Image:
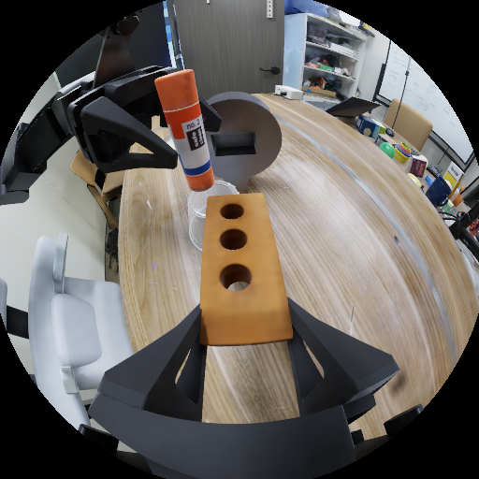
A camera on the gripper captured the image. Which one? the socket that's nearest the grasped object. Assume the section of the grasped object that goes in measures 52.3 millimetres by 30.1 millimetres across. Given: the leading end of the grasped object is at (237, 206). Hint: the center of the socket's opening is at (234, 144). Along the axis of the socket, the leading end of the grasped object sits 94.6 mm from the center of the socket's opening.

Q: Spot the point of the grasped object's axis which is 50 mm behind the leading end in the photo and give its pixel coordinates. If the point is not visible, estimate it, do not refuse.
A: (240, 250)

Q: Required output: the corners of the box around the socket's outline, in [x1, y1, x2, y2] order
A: [210, 131, 256, 156]

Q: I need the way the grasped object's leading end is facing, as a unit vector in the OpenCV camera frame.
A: [-0.05, -0.80, 0.60]

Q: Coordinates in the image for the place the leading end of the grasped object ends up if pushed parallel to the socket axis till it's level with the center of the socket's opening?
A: (234, 152)

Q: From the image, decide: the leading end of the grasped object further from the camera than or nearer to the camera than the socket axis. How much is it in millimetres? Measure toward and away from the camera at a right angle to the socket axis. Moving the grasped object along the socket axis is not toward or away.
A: further, 13.2 mm

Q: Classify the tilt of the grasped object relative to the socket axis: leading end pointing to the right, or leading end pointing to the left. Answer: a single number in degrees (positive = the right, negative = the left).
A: -0.9

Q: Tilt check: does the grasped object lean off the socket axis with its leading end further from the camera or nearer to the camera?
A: further

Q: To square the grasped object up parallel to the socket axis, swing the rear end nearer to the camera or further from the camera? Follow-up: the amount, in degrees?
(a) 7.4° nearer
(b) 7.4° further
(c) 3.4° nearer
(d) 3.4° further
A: b

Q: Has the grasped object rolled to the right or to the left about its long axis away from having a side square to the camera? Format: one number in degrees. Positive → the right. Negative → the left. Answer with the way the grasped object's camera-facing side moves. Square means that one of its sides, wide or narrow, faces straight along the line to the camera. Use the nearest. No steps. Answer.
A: 0.7
